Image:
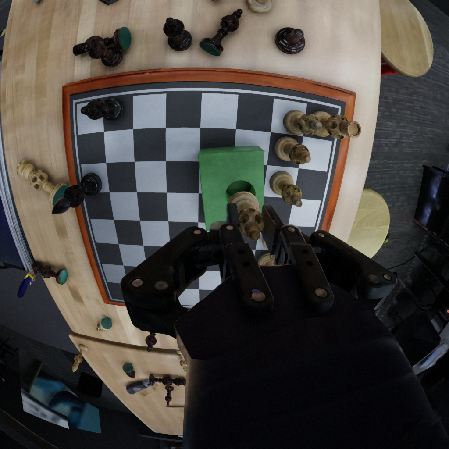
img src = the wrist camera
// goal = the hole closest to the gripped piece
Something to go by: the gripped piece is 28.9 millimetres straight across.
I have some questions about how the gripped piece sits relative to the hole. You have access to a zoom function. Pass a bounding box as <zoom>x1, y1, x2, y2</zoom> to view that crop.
<zoom>190, 150, 300, 260</zoom>
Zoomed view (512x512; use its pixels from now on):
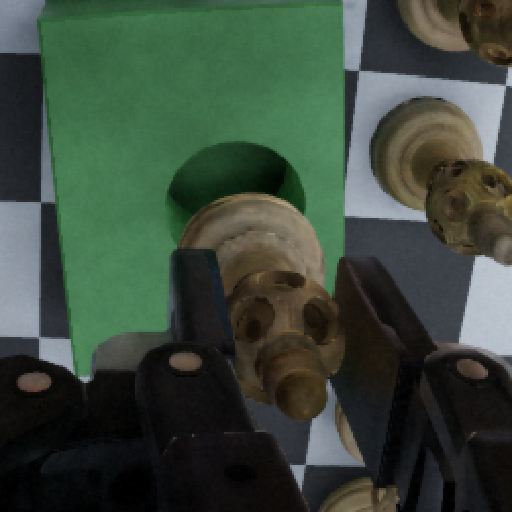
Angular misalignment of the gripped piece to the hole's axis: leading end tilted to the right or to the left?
left
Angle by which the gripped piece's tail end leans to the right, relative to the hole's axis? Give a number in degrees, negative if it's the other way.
2
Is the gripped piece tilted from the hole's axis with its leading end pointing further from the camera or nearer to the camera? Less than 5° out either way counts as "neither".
further
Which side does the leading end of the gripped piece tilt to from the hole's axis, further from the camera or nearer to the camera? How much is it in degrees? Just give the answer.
6° further
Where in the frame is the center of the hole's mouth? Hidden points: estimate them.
(235, 208)
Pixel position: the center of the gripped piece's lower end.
(247, 261)
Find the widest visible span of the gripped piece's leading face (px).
145
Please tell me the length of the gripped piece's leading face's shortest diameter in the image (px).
136
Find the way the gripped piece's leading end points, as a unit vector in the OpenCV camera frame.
[-0.03, -0.36, 0.93]
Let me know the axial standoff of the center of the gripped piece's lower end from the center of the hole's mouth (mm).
30.7
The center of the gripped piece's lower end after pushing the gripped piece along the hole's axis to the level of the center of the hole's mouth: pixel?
(233, 208)
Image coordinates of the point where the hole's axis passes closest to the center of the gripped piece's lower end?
(249, 261)
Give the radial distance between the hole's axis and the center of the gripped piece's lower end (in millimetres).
0.5
